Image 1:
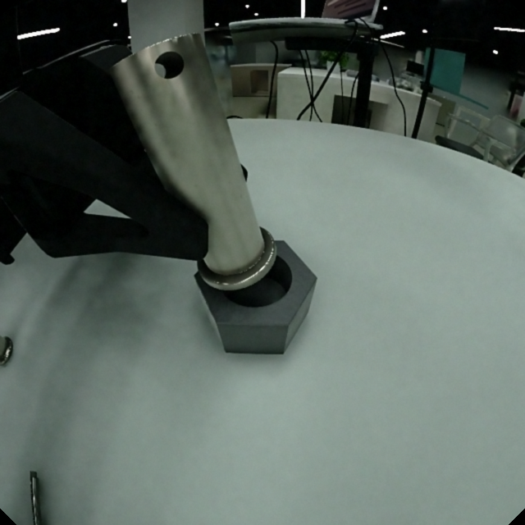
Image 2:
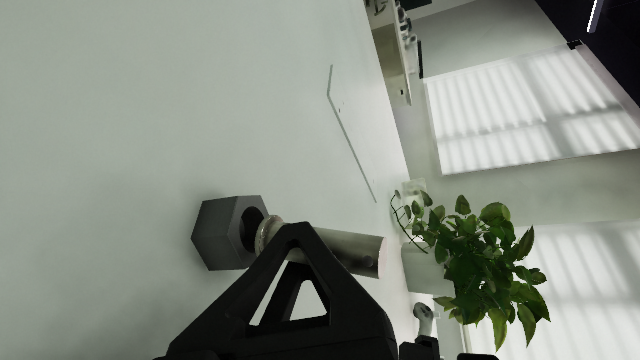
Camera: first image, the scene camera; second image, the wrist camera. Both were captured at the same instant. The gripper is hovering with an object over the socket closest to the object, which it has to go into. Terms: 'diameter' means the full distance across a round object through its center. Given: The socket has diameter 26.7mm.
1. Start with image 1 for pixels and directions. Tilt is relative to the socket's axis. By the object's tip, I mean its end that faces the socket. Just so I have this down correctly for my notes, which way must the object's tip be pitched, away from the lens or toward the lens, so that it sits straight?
Toward
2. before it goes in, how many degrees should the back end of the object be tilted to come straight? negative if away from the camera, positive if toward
-2°
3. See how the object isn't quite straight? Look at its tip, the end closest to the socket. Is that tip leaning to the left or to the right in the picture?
Right
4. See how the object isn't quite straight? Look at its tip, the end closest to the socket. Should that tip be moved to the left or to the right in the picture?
Left
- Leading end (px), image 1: (237, 257)
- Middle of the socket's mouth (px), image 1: (254, 275)
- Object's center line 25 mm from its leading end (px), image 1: (210, 195)
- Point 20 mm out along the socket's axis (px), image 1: (253, 232)
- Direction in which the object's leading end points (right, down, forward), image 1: [0.21, 0.63, 0.75]
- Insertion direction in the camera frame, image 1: [0.00, 0.69, 0.73]
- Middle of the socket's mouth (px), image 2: (253, 229)
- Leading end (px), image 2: (268, 238)
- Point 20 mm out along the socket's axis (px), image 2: (284, 226)
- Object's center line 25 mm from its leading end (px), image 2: (308, 245)
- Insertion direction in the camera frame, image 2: [-0.92, 0.14, 0.36]
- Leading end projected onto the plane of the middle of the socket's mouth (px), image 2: (252, 239)
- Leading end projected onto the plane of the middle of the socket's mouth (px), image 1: (239, 277)
